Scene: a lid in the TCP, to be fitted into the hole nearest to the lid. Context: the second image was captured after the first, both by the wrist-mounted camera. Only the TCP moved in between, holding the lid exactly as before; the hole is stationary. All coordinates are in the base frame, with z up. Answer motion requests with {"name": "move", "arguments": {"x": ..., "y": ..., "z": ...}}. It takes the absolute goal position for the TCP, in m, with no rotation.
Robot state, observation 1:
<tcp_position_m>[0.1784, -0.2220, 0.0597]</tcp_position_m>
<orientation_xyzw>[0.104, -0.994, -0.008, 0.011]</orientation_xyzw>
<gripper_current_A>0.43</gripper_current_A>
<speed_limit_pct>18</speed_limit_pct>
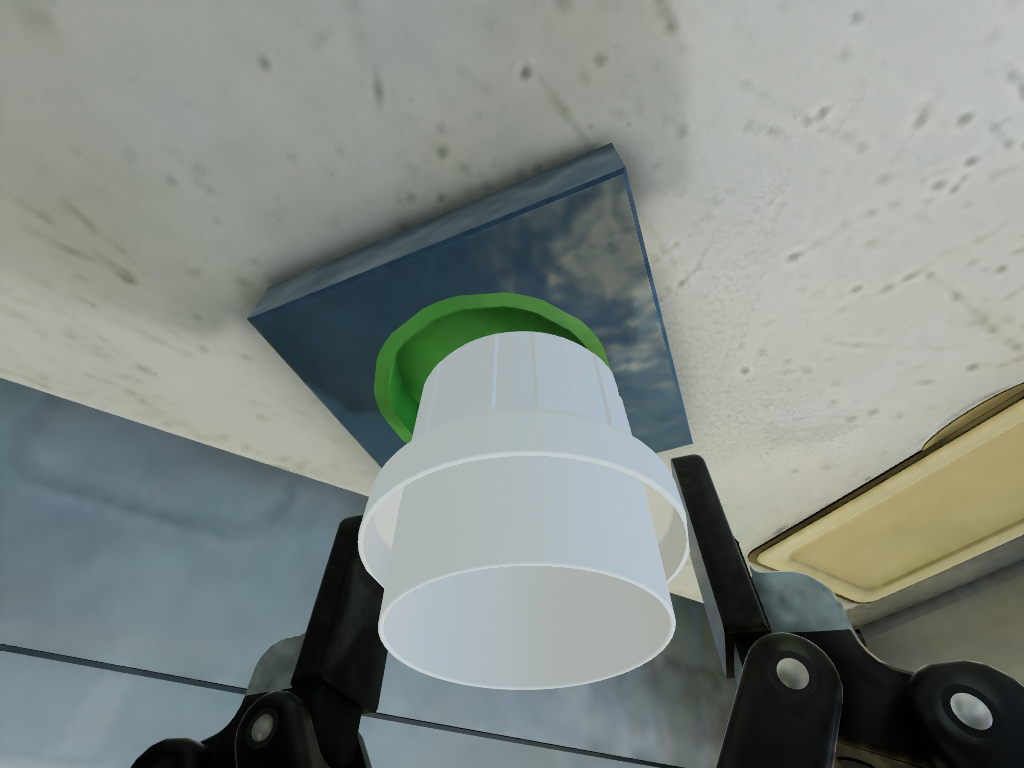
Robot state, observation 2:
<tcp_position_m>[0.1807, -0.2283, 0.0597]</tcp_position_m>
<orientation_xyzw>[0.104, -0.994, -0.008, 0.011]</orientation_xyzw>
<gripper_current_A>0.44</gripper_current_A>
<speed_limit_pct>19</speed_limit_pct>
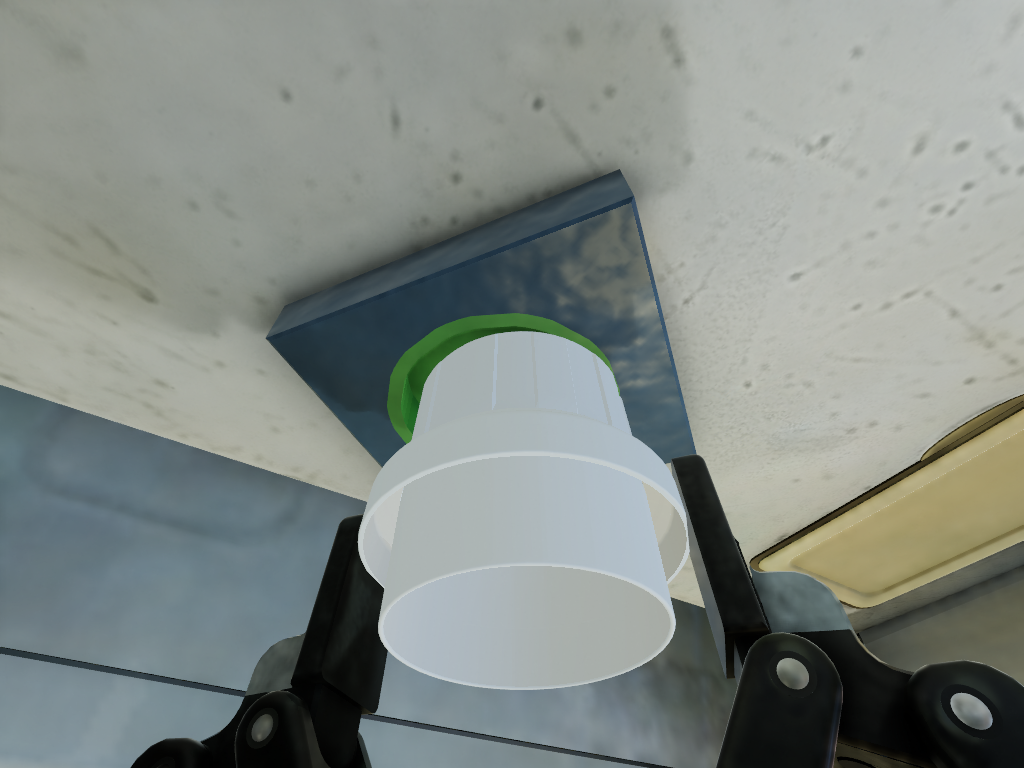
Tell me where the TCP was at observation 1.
[0.1784, -0.2220, 0.0597]
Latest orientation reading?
[0.104, -0.994, -0.008, 0.011]
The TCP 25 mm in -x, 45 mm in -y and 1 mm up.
{"name": "move", "arguments": {"x": 0.1557, "y": -0.2733, "z": 0.0607}}
